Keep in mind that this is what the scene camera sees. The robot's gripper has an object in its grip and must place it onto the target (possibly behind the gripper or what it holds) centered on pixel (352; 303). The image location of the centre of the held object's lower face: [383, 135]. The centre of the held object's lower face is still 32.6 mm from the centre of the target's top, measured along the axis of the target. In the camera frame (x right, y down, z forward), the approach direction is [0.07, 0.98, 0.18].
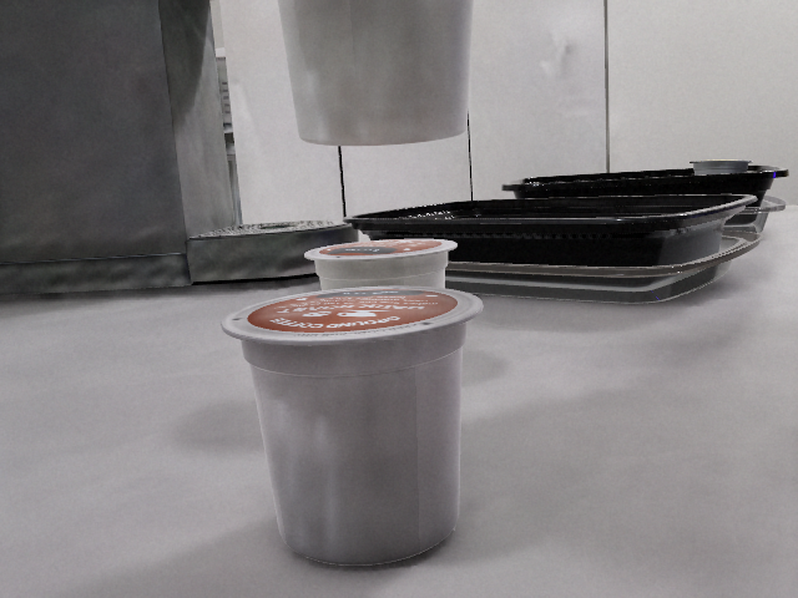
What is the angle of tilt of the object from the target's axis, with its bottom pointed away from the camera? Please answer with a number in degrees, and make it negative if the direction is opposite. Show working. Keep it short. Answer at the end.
Bottom at [383, 135]
20 mm back along its center line: [378, 39]
If it were straight, that would be at [376, 41]
The difference has a component of 2.3 px closer to the camera
At about 0.77 px/mm, that's 2.3 / 0.77 = 3.0 mm
Its tail end leans asin(3.0 / 20) = 9° that way, so its bottom points farther from the camera
Final answer: 9

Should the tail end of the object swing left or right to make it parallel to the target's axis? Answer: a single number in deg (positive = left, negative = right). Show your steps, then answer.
Bottom at [383, 135]
20 mm back along its center line: [378, 39]
If it were straight, that would be at [376, 41]
The difference has a component of 1.1 px right
At about 4.67 px/mm, that's 1.1 / 4.67 = 0.2 mm
Its tail end leans asin(0.2 / 20) = 1° that way, so its bottom points left
Final answer: 1

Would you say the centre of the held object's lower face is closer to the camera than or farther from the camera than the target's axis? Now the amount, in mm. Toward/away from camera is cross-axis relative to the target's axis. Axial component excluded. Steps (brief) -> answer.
Bottom at [383, 135], target at [352, 303]
Gap along the axis ≈ 32.6 mm
Pushed straight on, it lands at [393, 280]
Its miss has a component of 19.9 px farther from the camera
Scale that way ≈ 0.8 px/mm
Offset = 19.9 / 0.8 = 24.9 mm
Final answer: 24.9 mm farther
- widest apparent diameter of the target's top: 226 px
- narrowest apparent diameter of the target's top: 42 px
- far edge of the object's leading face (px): [380, 126]
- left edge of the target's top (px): [240, 311]
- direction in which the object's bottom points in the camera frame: [0.05, 0.94, 0.33]
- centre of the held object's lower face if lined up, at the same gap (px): [339, 133]
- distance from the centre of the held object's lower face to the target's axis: 26.5 mm
